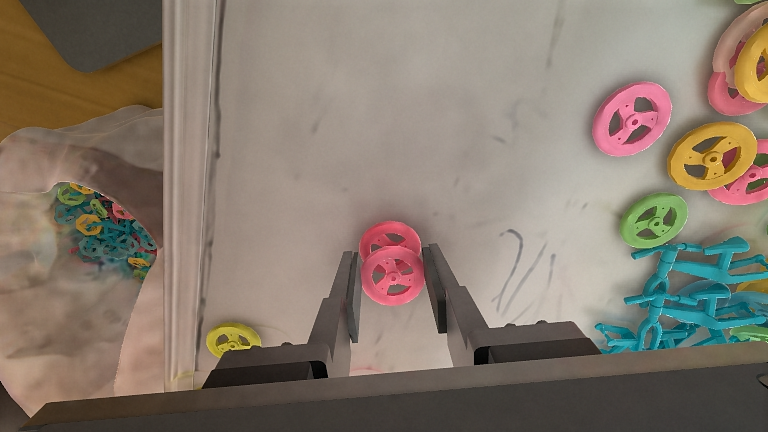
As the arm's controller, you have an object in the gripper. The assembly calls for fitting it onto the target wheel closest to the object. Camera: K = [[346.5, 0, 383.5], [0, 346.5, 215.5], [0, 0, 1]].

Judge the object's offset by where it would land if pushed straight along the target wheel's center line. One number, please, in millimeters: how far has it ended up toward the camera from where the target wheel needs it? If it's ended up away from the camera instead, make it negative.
-5.1 mm
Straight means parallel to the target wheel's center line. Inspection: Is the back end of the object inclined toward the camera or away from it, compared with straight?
The back end is inclined 9° toward the camera.
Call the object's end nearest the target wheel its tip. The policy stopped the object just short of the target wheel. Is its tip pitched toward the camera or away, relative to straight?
Its tip is pitched away from the camera.
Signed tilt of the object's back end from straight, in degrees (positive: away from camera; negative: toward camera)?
-9°
